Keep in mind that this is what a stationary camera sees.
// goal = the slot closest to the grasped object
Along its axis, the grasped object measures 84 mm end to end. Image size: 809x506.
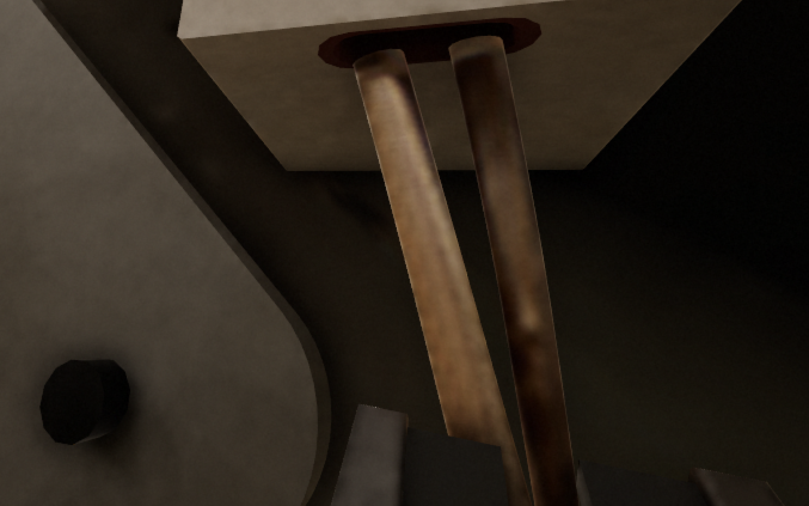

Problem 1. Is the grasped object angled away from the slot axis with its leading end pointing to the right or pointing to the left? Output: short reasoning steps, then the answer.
Leading end at x=423, y=48
50 mm back along its center line: x=512, y=420
If it were straight, that would be at x=438, y=412
The difference has a component of 72.4 px to the right
At about 9.84 px/mm, that's 72.4 / 9.84 = 7.4 mm
Its rear end leans asin(7.4 / 50) = 9° that way, so its leading end points to the left
Answer: left

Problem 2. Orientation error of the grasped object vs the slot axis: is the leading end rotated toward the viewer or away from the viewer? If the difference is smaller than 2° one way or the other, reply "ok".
away

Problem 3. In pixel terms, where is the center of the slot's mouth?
x=421, y=46

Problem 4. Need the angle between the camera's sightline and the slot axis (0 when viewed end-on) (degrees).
59

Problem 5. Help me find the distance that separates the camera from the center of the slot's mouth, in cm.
8.2 cm

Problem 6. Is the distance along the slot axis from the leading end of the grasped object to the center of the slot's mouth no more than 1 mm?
yes

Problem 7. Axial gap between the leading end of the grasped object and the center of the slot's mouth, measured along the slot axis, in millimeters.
0.6 mm

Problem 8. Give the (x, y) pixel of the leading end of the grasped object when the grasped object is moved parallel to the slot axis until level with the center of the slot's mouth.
x=423, y=45

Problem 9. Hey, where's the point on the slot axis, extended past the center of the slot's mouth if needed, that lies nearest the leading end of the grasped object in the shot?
x=421, y=49
